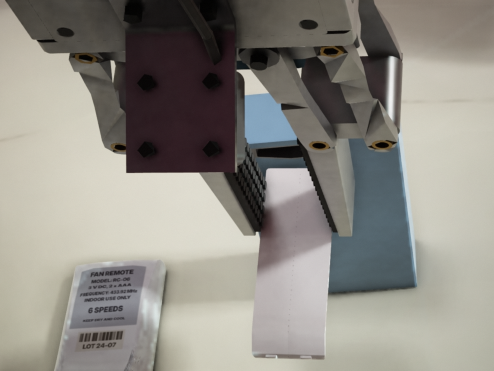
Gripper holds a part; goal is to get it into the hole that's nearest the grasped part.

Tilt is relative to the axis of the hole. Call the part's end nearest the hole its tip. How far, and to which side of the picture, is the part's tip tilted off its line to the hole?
2° to the right
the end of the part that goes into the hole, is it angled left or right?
right
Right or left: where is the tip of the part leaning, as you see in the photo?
right
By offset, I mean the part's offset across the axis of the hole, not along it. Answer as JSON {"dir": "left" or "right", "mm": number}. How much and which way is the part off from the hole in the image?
{"dir": "right", "mm": 3}
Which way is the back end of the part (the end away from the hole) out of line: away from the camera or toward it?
Away from the camera
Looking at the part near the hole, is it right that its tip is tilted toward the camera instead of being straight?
Yes
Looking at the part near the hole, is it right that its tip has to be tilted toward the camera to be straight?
No
